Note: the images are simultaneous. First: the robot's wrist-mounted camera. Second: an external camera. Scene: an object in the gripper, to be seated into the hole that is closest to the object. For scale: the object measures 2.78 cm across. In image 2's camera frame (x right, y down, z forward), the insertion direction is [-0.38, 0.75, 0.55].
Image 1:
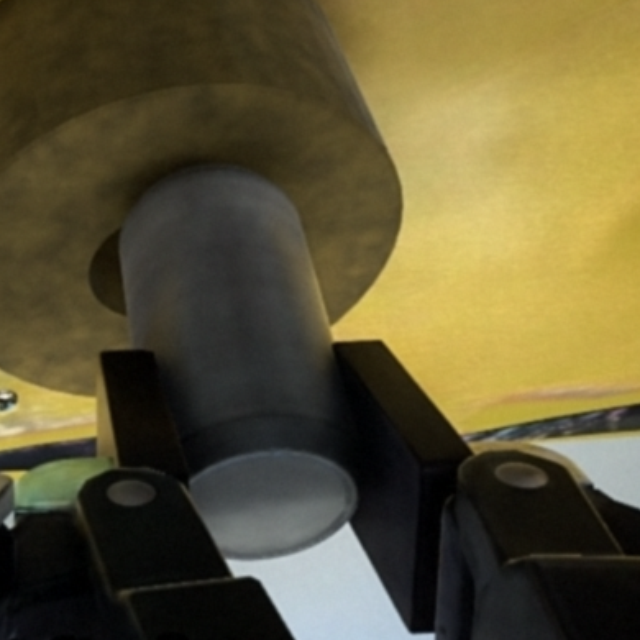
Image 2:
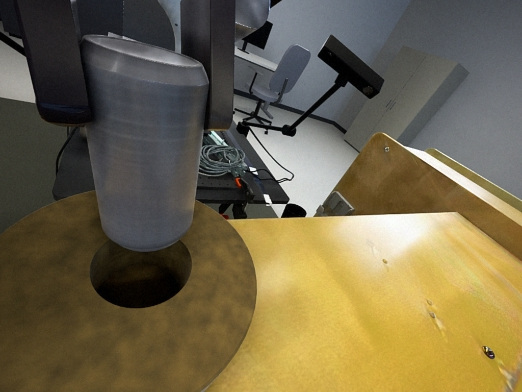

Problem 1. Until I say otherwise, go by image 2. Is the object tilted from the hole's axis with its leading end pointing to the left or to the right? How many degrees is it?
Right, 7 degrees
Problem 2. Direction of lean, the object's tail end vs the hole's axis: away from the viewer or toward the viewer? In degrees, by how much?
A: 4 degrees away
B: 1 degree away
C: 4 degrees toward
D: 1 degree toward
A
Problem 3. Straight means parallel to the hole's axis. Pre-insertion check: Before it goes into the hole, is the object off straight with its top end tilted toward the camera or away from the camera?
Its top end is tilted 4° away from the camera.
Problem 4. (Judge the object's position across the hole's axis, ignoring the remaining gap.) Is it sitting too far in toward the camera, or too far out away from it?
Too far out away from it
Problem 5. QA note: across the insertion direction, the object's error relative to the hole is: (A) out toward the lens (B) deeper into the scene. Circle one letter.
B
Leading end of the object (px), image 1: (205, 222)
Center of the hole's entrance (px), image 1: (174, 265)
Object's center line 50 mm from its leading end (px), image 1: (258, 483)
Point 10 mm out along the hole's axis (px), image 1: (187, 312)
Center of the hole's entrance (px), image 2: (145, 262)
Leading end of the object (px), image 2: (150, 225)
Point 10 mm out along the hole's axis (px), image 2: (149, 243)
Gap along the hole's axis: 3 mm
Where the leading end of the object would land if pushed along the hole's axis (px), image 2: (149, 230)
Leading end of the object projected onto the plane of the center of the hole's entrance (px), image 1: (201, 209)
